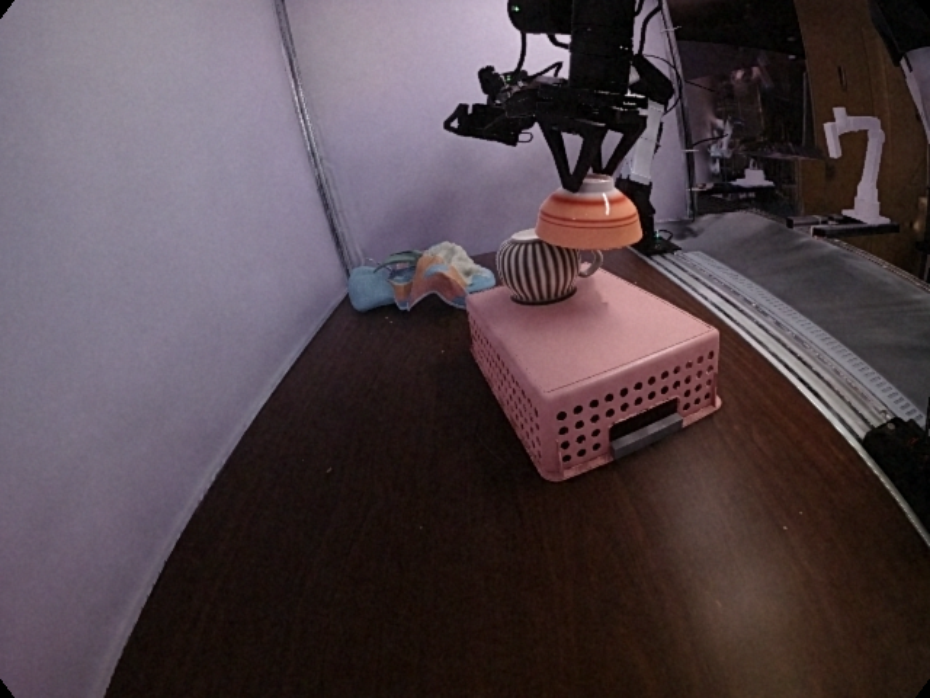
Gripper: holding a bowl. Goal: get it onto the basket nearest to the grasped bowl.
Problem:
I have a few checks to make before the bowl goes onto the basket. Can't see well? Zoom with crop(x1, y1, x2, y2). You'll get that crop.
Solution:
crop(330, 0, 850, 520)
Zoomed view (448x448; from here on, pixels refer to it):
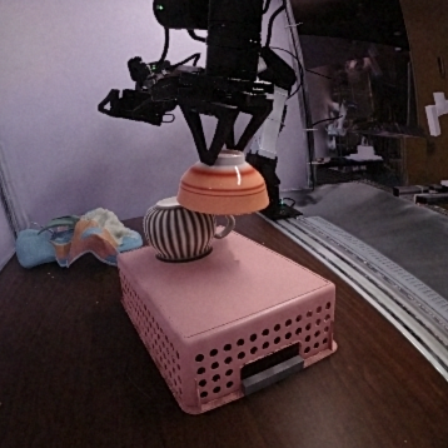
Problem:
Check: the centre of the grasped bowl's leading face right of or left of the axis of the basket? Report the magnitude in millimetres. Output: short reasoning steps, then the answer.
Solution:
Lower end at (222, 199), basket at (209, 265)
Gap along the axis ≈ 80.3 mm
Pushed straight on, it lands at (228, 258)
Its miss has a component of 19.8 px right
Scale that way ≈ 0.76 px/mm
Offset = 19.8 / 0.76 = 26.1 mm
Answer: 26.1 mm right
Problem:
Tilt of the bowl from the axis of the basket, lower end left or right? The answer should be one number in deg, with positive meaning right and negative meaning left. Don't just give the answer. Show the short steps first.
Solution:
Lower end at (222, 199)
50 mm back along its center line: (222, 159)
If it were straight, that would be at (217, 159)
The difference has a component of 4.7 px right
At about 0.83 px/mm, that's 4.7 / 0.83 = 5.7 mm
Its back end leans asin(5.7 / 50) = 7° that way, so its lower end points left
Answer: -7
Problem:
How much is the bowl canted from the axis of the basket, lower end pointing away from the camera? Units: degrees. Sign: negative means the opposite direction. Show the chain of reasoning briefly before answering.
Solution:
If it were straight, the bowl would be seen about 76° from end-on
It's seen about 72° from end-on
Its back end leans 76 - 72 = 4° towards the camera, so its lower end points away from the camera
Answer: +4
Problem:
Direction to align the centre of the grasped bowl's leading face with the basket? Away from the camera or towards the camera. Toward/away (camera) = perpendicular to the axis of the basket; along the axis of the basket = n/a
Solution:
towards
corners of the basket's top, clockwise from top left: (116, 254), (221, 225), (335, 283), (183, 342)
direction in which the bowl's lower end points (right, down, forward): [0.12, 0.82, 0.56]
